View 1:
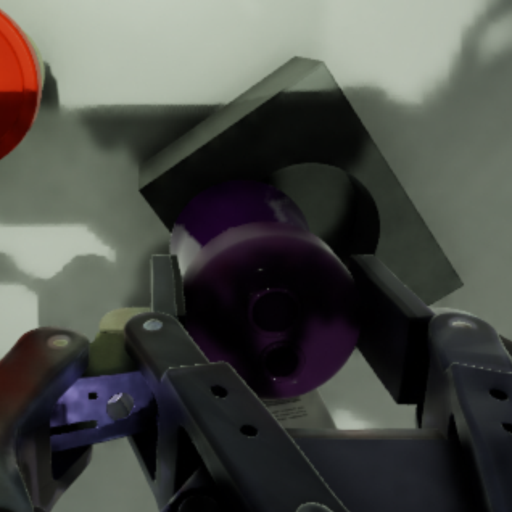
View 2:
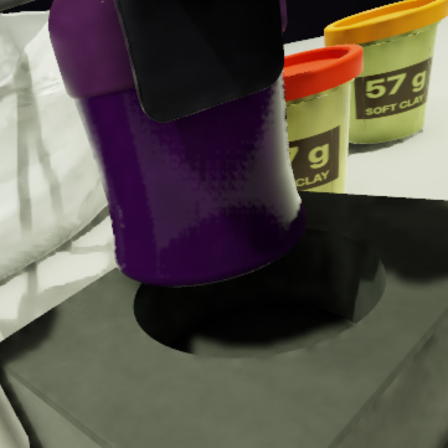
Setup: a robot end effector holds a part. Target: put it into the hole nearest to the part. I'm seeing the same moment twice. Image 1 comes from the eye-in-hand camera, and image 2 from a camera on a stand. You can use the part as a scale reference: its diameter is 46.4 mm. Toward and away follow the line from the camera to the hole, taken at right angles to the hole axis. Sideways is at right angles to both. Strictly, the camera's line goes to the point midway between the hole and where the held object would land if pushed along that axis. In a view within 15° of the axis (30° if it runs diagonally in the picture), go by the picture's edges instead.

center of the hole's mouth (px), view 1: (305,234)
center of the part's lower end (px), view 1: (238,245)
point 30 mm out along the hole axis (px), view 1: (333,270)
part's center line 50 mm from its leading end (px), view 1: (269,315)
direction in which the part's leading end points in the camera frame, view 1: [0.03, -0.28, 0.96]
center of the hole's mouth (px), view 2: (248,281)
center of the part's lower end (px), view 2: (205,239)
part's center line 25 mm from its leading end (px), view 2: (186,138)
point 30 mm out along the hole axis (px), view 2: (226,136)
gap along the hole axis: 0.0015 m
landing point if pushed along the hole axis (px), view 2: (206,244)
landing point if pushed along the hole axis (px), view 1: (238,244)
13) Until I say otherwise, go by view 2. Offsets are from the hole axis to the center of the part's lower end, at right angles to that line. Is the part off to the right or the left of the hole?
It's off to the left.
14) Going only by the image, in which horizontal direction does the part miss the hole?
Leftward
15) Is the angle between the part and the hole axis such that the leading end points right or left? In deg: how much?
right, 0.1°
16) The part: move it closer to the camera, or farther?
Closer
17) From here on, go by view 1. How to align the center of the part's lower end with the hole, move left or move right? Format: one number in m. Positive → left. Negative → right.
-0.0206
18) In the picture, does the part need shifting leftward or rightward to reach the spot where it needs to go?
It needs shifting rightward.
